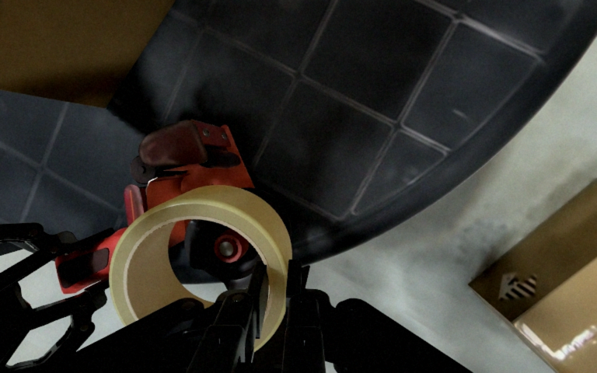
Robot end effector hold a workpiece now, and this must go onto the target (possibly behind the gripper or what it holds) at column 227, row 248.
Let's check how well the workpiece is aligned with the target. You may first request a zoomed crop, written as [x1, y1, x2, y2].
[100, 140, 300, 340]
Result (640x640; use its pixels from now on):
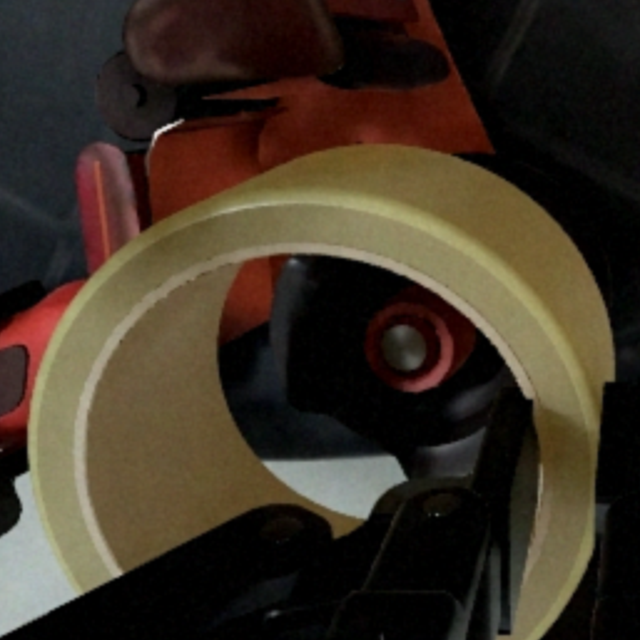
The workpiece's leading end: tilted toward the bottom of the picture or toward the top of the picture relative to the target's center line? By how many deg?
3.5 deg up
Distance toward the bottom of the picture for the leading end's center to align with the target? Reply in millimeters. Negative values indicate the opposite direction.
1.0
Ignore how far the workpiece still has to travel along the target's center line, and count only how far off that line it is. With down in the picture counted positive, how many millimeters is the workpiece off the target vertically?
-1.0 mm
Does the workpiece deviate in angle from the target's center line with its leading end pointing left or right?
Left
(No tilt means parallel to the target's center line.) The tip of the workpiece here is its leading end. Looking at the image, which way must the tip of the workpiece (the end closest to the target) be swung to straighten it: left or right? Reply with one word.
right
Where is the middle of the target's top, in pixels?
(408, 347)
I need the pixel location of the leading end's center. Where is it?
(391, 362)
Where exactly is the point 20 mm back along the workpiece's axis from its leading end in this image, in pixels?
(364, 401)
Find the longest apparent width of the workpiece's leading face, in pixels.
448
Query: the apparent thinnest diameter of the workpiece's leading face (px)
416
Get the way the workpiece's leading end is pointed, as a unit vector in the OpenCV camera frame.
[0.01, -0.16, 0.99]
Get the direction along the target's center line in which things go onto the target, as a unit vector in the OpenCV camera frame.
[0.13, -0.10, 0.99]
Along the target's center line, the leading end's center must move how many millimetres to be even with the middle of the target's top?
13.7 mm
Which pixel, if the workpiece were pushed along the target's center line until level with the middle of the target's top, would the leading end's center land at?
(413, 343)
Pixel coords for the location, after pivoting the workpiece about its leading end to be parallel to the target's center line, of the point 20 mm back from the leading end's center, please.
(352, 394)
